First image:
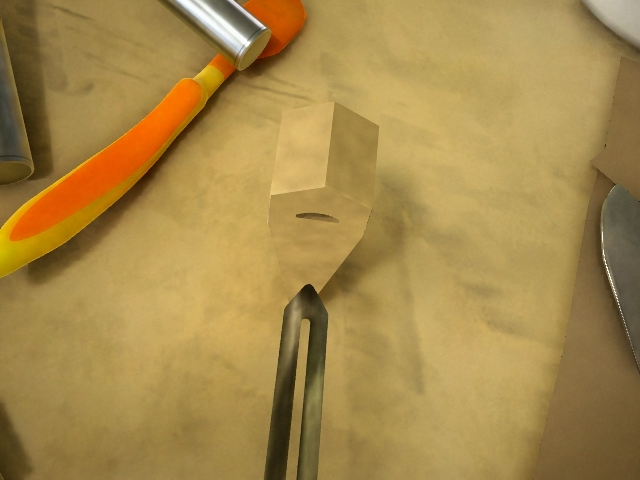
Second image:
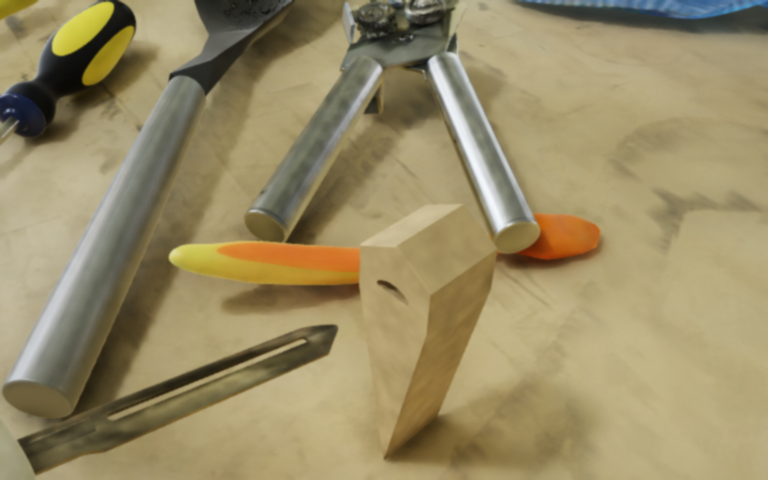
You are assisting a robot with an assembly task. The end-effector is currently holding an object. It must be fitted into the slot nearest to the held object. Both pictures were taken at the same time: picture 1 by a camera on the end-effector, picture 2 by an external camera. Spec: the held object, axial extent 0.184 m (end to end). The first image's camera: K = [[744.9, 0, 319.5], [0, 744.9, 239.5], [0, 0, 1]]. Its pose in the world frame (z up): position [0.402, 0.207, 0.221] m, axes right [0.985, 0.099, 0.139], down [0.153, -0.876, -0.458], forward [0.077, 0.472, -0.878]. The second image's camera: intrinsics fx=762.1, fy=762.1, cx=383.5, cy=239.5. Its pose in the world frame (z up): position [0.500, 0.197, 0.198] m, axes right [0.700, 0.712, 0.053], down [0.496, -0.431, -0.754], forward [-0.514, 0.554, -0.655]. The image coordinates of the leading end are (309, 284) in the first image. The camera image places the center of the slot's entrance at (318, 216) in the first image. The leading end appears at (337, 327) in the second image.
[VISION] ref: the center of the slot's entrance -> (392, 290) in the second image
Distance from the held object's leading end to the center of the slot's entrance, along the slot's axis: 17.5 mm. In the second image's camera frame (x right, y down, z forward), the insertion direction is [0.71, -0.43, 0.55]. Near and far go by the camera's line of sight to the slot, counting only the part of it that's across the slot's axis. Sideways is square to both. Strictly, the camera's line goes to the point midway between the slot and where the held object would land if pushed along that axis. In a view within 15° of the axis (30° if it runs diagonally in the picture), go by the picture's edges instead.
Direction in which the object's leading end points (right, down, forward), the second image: [0.69, -0.25, 0.67]

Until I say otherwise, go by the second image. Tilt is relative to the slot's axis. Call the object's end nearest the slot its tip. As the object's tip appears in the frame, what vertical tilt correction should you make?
Tip tilted up

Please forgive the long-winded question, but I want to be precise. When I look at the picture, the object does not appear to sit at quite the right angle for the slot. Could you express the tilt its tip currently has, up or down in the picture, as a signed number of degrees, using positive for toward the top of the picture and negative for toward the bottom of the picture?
-7.7°
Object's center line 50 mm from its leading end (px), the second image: (133, 417)
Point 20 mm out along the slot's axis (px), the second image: (329, 332)

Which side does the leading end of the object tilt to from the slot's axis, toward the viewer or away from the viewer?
Away

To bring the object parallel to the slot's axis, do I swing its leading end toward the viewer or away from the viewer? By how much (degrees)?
Toward, 10.0 degrees
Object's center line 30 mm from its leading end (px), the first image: (295, 405)
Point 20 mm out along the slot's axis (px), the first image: (309, 294)

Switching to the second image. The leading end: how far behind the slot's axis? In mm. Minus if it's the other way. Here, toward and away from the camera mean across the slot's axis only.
0.4
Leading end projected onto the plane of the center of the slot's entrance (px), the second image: (392, 290)
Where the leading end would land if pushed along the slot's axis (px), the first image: (317, 217)
